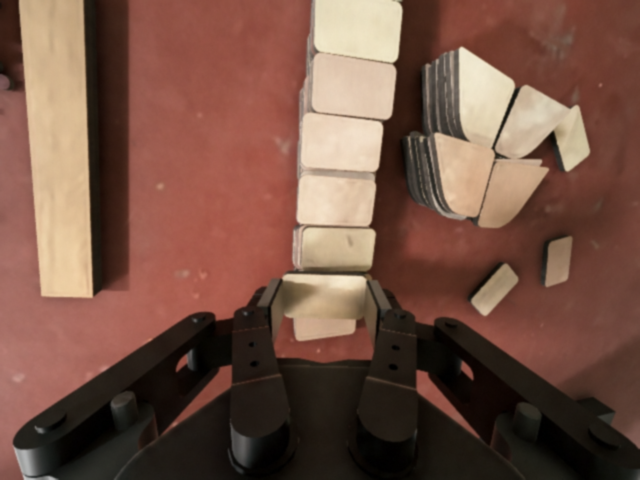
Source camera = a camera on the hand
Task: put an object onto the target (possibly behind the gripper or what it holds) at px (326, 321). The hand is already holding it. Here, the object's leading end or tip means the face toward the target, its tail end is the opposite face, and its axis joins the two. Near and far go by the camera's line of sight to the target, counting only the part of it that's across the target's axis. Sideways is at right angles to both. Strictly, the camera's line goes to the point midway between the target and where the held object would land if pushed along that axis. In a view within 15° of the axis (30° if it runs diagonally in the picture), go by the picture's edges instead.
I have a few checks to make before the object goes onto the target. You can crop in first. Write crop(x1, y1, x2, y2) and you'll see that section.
crop(170, 150, 430, 410)
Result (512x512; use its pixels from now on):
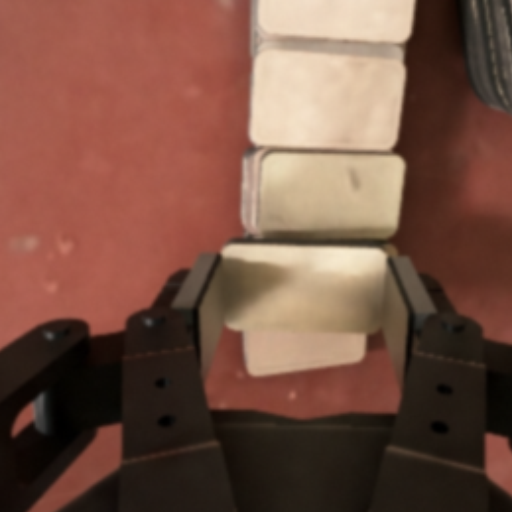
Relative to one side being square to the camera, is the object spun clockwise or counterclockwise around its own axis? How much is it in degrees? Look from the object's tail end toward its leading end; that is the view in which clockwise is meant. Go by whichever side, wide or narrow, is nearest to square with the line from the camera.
Clockwise, 1 degree
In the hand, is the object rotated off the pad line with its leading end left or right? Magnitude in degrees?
Hard to tell from this view: somewhere between 16 degrees left and 13 degrees right. A closer look or another angle would help.
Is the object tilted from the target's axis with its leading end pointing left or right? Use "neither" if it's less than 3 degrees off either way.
Right
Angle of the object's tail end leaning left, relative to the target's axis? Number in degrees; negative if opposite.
16
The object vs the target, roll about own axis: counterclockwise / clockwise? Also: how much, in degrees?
0 degrees
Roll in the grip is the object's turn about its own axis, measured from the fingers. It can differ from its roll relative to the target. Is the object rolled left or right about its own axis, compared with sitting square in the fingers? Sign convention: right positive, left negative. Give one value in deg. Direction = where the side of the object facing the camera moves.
1
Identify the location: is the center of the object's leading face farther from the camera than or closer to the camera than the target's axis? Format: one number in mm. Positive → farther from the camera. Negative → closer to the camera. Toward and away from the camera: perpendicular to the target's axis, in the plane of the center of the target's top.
-41.7
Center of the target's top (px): [308, 337]
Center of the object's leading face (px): [303, 282]
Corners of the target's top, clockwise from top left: [246, 309], [368, 296], [365, 361], [247, 378]
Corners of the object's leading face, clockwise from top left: [222, 236], [386, 241], [379, 325], [225, 320]
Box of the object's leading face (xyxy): [222, 236, 386, 325]
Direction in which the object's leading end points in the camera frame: [0.02, -0.33, 0.95]
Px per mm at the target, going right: 2.6
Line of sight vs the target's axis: 35 degrees
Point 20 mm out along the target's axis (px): [323, 367]
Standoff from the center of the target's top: 34.3 mm
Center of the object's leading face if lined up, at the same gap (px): [336, 393]
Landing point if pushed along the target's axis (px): [278, 240]
